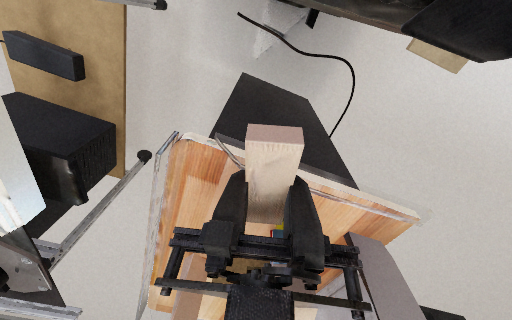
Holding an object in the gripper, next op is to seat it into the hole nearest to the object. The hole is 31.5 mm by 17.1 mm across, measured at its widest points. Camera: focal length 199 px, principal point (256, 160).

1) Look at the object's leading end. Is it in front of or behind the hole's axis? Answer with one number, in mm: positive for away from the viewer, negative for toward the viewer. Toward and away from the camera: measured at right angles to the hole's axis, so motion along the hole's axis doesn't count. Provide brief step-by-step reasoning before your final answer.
Leading end at (264, 215), hole at (260, 275)
Gap along the axis ≈ 90.8 mm
Pushed straight in, it lands at (260, 254)
Its miss has a component of 20.8 px away from the viewer
Scale that way ≈ 0.95 px/mm
Offset = 20.8 / 0.95 = 21.9 mm
Answer: 21.9
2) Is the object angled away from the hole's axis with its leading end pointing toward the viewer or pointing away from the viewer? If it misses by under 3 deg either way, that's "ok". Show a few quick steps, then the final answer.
If it were straight, the object would be seen about 29° from end-on
It's seen about 27° from end-on
Its tail end leans 29 - 27 = 2° toward the viewer, so its leading end points away from the viewer
Answer: ok
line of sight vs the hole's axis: 14 deg
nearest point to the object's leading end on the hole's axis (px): (264, 241)
